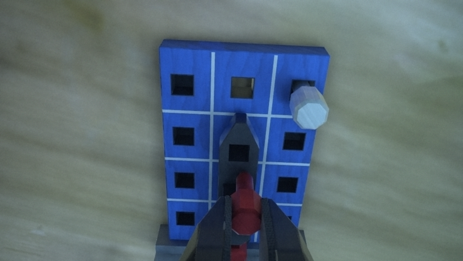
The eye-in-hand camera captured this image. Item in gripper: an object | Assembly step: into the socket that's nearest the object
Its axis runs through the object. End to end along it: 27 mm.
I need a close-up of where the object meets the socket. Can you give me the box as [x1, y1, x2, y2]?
[180, 120, 320, 260]
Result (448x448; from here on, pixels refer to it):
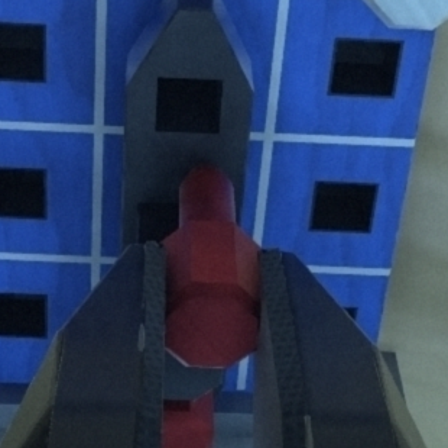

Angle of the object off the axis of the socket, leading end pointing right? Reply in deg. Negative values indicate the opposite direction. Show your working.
Leading end at (205, 177)
20 mm back along its center line: (209, 286)
If it were straight, that would be at (209, 294)
The difference has a component of 0.3 px right
At about 9.52 px/mm, that's 0.3 / 9.52 = 0.0 mm
Its back end leans asin(0.0 / 20) = 0° that way
So: 0

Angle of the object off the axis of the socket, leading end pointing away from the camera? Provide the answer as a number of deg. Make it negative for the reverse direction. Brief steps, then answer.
Leading end at (205, 177)
20 mm back along its center line: (209, 286)
If it were straight, that would be at (209, 294)
The difference has a component of 7.7 px closer to the camera
At about 7.16 px/mm, that's 7.7 / 7.16 = 1.1 mm
Its back end leans asin(1.1 / 20) = 3° that way, so its leading end points farther from the camera
So: 3

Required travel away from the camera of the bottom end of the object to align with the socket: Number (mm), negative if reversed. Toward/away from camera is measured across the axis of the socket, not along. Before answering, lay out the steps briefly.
Leading end at (205, 177), socket at (188, 105)
Gap along the axis ≈ 1.5 mm
Pushed straight in, it lands at (205, 169)
Its miss has a component of 64.2 px farther from the camera
Scale that way ≈ 6.87 px/mm
Offset = 64.2 / 6.87 = 9.3 mm
So: -9.3
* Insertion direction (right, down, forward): [0.01, -0.51, 0.86]
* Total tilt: 3°
